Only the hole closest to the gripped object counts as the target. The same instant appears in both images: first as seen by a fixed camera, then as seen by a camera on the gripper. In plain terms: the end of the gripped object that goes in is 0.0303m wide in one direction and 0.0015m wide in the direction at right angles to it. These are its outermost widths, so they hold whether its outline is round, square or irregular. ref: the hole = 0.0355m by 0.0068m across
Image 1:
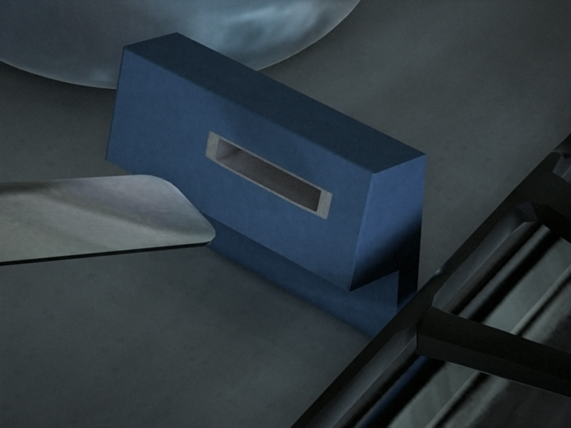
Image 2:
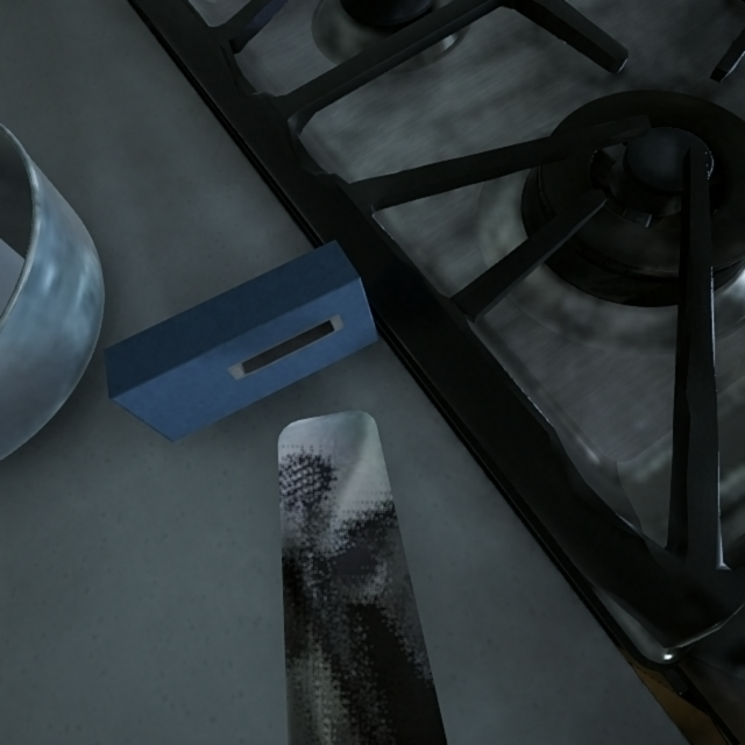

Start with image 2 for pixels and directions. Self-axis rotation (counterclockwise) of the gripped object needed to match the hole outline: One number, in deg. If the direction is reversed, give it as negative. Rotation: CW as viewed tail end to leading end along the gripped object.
8
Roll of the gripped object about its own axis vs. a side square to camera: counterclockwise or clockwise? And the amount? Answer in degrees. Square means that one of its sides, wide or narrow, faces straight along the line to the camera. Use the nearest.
5° counterclockwise
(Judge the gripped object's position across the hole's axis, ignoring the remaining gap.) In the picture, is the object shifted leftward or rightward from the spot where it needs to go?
It's shifted rightward.
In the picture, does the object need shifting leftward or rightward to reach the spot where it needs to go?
It needs shifting leftward.
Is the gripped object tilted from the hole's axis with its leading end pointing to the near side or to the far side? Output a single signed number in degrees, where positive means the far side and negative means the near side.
3
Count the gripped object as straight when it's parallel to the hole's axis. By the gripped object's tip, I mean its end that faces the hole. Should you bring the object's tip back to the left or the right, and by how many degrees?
The left, 14°
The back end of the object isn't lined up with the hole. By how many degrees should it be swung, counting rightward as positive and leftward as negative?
+14°
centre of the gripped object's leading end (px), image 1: (193, 208)
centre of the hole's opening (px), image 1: (267, 175)
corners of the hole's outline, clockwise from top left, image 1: (219, 137), (321, 190), (316, 213), (214, 160)
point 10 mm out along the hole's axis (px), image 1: (243, 183)
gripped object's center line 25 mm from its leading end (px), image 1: (112, 215)
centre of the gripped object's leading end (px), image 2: (325, 416)
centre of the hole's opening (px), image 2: (287, 347)
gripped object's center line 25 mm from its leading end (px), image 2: (335, 491)
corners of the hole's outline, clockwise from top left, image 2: (237, 365), (330, 319), (335, 331), (245, 375)
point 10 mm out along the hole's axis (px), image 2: (296, 368)
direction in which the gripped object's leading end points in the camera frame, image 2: [-0.17, -0.77, 0.61]
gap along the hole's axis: 32.1 mm
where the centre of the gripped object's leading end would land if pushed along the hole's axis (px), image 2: (293, 345)
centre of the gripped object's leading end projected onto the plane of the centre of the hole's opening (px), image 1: (272, 179)
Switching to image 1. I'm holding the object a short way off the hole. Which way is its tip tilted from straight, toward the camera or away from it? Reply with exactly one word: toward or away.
toward
